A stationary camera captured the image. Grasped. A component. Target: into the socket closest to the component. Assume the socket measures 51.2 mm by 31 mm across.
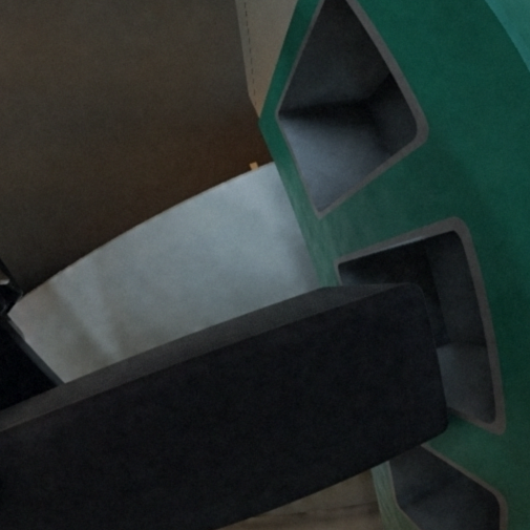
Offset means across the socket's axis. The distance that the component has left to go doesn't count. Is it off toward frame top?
No
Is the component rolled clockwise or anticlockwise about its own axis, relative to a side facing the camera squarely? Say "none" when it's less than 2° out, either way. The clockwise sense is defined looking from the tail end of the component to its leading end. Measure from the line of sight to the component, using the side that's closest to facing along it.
clockwise
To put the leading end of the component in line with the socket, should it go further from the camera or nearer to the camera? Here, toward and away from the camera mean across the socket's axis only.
nearer
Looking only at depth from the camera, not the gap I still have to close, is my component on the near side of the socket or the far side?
It's on the far side.
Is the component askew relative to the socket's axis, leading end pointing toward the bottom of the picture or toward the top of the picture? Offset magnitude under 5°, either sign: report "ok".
ok
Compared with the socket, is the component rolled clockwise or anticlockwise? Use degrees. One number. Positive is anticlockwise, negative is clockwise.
-2
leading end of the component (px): (381, 342)
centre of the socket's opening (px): (400, 323)
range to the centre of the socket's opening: 7.9 cm
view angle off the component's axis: 66°
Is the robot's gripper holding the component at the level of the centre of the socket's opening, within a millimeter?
yes
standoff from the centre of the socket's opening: 0.6 mm
